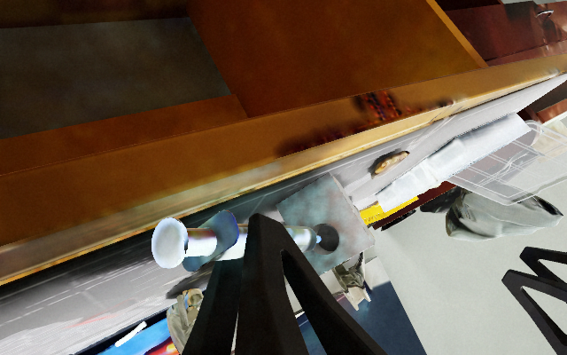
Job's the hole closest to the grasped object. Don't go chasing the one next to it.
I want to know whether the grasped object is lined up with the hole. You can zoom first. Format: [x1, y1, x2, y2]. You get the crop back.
[270, 190, 370, 290]
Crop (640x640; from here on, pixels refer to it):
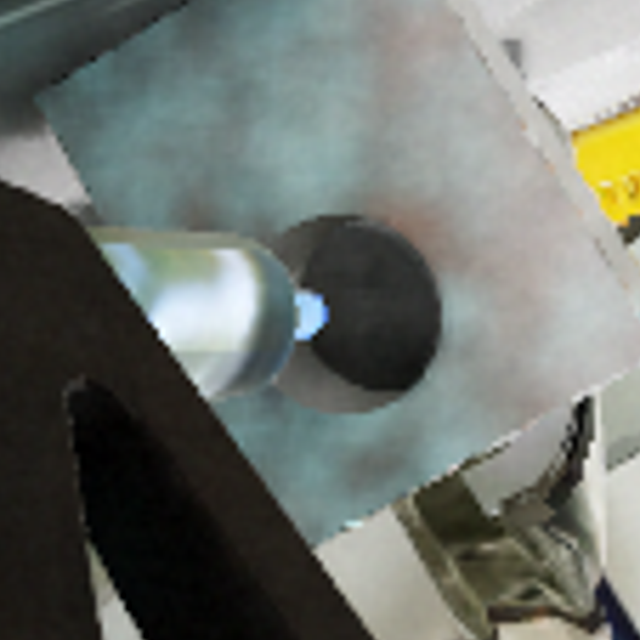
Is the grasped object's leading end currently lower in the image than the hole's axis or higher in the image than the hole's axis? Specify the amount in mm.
Higher, 0.3 mm
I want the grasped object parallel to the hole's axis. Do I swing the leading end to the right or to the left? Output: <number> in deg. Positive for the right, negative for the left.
-16
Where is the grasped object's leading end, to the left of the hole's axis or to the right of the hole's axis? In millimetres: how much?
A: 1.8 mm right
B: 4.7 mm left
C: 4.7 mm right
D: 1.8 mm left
D
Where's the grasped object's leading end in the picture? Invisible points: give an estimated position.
(306, 312)
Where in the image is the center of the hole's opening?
(342, 313)
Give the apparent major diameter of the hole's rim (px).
205 px
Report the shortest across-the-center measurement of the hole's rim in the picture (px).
196 px
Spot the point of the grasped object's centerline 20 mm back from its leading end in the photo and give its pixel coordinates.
(171, 316)
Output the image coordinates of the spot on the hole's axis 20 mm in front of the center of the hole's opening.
(295, 325)
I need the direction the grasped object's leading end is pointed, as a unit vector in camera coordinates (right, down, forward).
[0.54, 0.14, 0.83]
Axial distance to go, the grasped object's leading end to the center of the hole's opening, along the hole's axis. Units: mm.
Can't tell exactly when looking along the axis: about 3 to 21 mm. A side view would settle it.
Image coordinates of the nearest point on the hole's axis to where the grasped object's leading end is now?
(330, 316)
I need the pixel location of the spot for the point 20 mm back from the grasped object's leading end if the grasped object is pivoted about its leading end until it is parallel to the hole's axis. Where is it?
(253, 324)
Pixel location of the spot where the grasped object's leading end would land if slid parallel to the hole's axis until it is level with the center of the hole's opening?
(319, 310)
